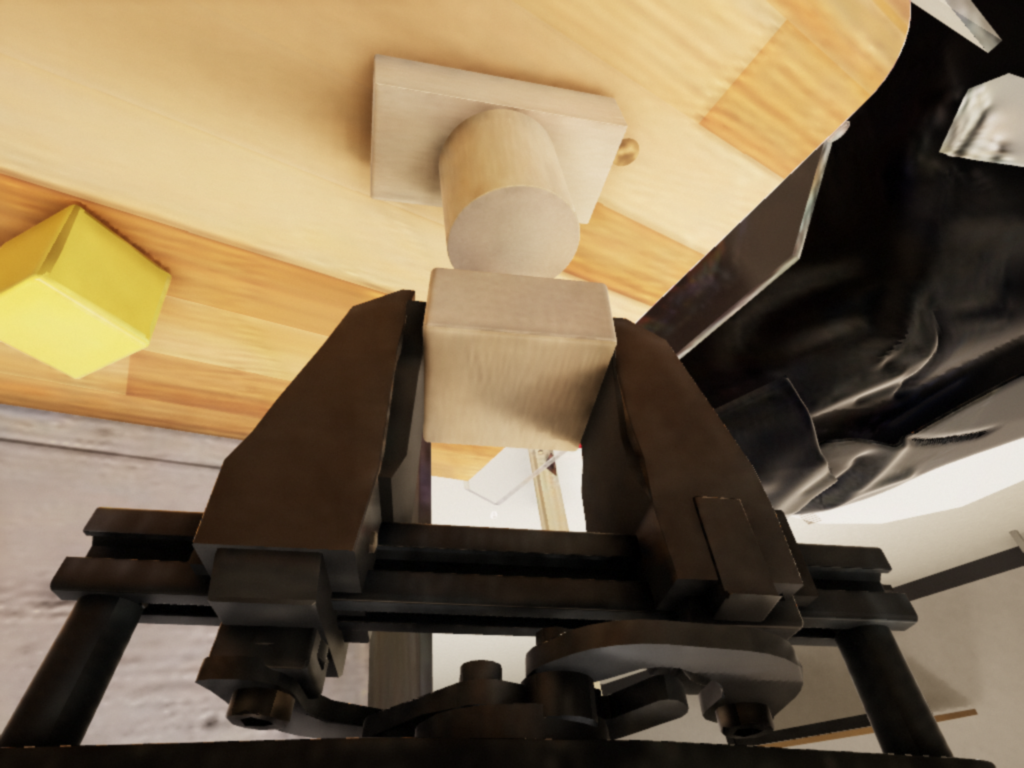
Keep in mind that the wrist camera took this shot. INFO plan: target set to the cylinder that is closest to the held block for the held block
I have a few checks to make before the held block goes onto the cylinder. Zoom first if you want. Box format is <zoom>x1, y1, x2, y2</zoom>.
<zoom>280, 70, 660, 450</zoom>
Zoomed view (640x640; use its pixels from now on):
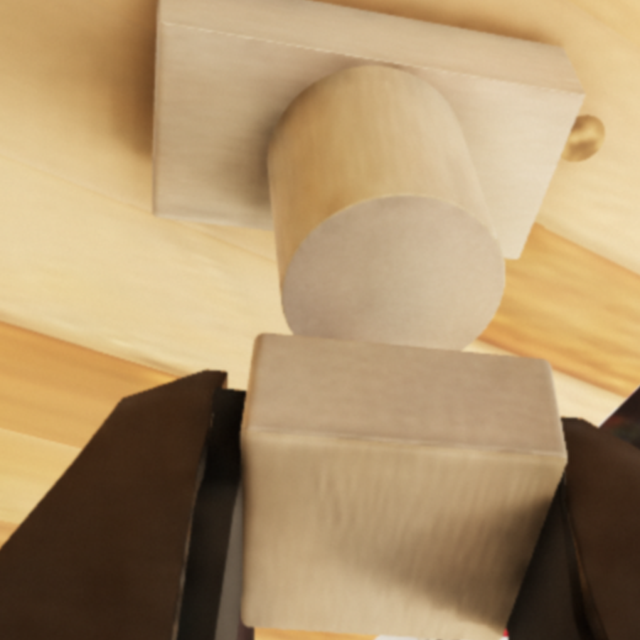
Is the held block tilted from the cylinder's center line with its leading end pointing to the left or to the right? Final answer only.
Right
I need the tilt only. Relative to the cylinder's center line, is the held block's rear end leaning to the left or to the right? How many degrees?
Left, 7 degrees
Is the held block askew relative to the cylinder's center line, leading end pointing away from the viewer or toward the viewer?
Away
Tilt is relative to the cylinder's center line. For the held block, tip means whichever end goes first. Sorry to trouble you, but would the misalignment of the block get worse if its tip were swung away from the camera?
Yes
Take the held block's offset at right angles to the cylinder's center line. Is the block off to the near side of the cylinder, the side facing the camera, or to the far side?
near
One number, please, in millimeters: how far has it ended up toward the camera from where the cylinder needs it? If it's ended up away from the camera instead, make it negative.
+0.8 mm
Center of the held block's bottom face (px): [387, 453]
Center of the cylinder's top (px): [394, 295]
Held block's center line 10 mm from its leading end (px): [388, 519]
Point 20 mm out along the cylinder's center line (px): [418, 406]
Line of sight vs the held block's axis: 44 degrees
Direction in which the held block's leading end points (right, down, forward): [-0.01, -0.75, 0.66]
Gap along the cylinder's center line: 26.8 mm
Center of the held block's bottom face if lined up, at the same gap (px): [427, 449]
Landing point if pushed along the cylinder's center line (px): [359, 297]
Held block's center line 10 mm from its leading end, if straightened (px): [400, 524]
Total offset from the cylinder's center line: 4.5 mm
